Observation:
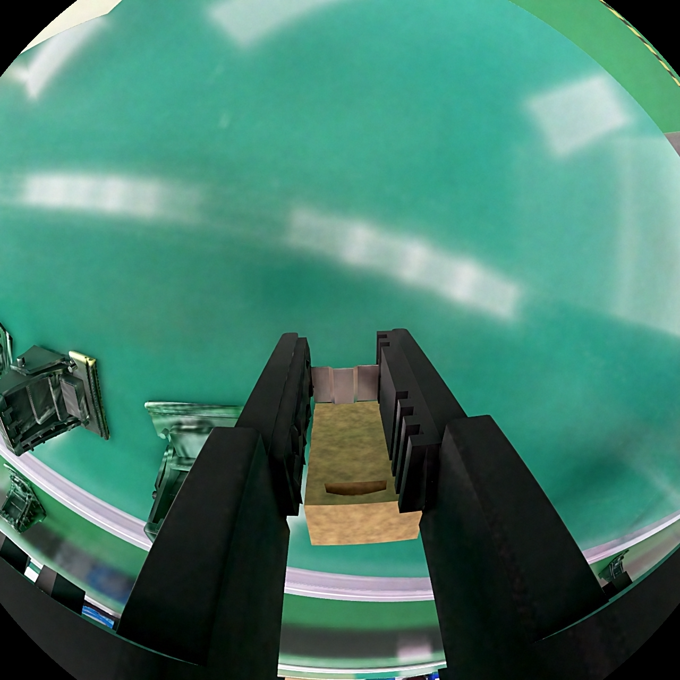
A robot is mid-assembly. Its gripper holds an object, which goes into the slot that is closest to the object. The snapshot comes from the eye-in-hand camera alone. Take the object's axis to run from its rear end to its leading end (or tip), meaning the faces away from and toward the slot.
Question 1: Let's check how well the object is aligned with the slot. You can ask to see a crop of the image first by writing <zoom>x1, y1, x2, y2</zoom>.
<zoom>250, 320, 480, 550</zoom>
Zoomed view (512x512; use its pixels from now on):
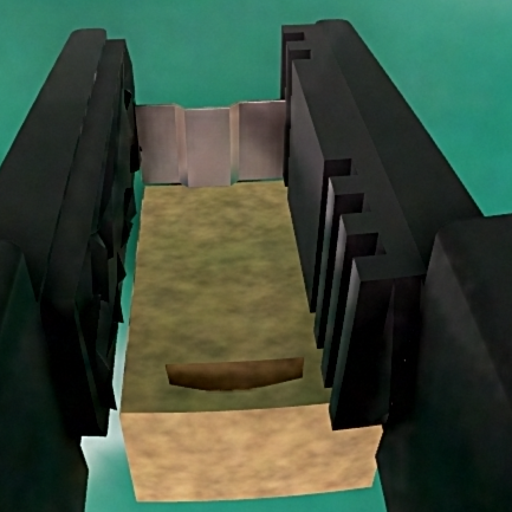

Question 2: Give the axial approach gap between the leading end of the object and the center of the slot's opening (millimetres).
33 mm

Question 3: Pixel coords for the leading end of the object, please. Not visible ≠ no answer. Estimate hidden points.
[215, 177]

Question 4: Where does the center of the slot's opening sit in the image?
[236, 375]

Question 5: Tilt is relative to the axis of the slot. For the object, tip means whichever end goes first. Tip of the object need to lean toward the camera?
Yes

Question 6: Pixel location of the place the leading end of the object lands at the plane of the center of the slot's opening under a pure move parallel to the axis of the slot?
[222, 377]

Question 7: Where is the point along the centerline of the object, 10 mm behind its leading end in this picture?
[213, 101]

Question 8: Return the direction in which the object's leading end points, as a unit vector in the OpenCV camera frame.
[0.03, 0.89, 0.46]
